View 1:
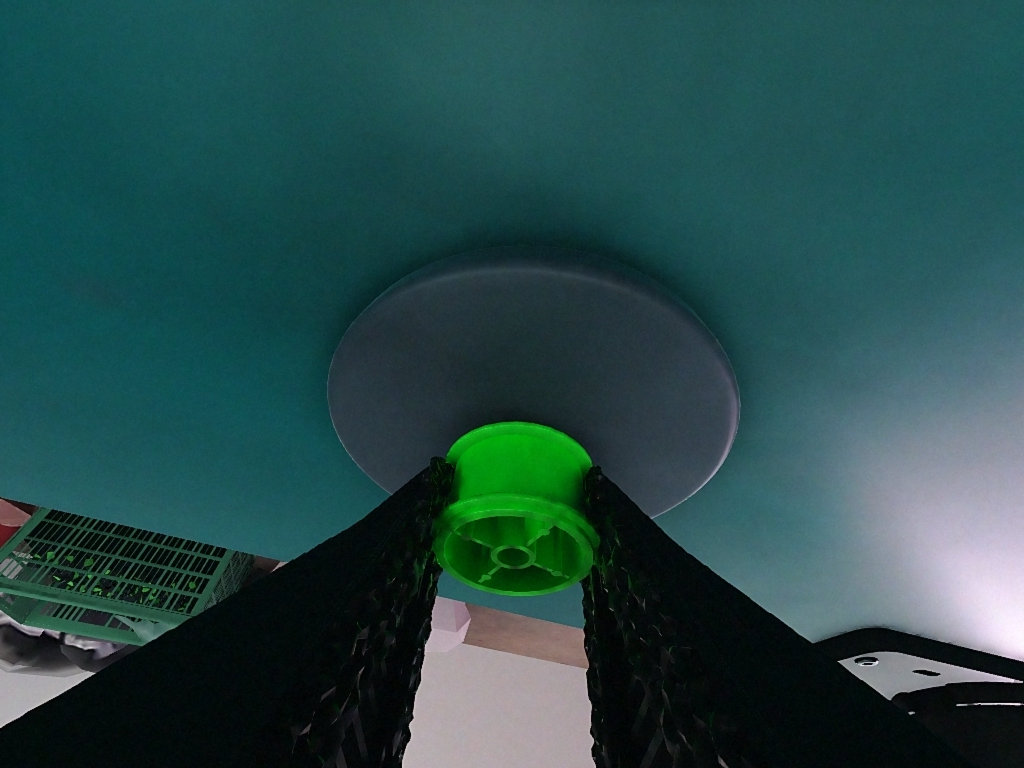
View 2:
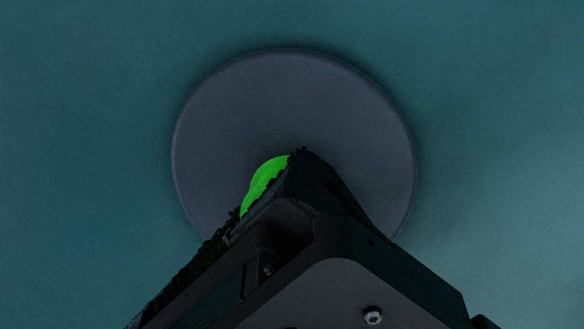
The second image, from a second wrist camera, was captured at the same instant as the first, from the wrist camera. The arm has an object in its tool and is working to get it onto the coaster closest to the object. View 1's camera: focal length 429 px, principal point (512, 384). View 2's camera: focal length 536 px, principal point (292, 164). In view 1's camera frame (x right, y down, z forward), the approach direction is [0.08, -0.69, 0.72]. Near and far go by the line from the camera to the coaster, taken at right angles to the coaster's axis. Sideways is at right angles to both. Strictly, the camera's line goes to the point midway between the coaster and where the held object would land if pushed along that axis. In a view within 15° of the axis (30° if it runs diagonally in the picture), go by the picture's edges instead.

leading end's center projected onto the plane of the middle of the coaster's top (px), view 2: (297, 183)
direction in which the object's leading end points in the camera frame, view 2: [0.12, -0.44, 0.89]
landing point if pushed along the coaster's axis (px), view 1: (521, 440)
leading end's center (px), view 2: (293, 192)
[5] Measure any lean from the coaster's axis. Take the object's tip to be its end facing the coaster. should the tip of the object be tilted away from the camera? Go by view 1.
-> no
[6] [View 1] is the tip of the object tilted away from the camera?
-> yes
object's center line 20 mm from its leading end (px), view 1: (513, 549)
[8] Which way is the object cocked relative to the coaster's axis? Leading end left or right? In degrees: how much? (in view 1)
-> left, 0.7°
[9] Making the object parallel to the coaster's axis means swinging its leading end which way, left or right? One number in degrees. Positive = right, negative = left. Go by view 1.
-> 0.7
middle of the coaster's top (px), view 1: (525, 451)
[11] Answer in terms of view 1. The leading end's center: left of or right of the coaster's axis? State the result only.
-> left
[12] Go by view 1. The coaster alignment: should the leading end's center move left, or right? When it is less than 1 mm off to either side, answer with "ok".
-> right
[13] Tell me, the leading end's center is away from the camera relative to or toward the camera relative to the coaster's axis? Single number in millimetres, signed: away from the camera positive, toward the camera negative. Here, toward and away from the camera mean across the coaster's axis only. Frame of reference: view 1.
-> -4.5
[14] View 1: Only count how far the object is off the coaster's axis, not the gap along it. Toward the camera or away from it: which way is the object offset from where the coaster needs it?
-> Toward
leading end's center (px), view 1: (518, 470)
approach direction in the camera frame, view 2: [0.18, -0.37, 0.91]
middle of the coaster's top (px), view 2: (287, 178)
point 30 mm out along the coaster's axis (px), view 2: (271, 211)
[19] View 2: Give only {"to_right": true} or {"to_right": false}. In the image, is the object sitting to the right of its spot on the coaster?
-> {"to_right": true}
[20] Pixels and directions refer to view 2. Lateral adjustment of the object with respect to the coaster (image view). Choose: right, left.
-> Left
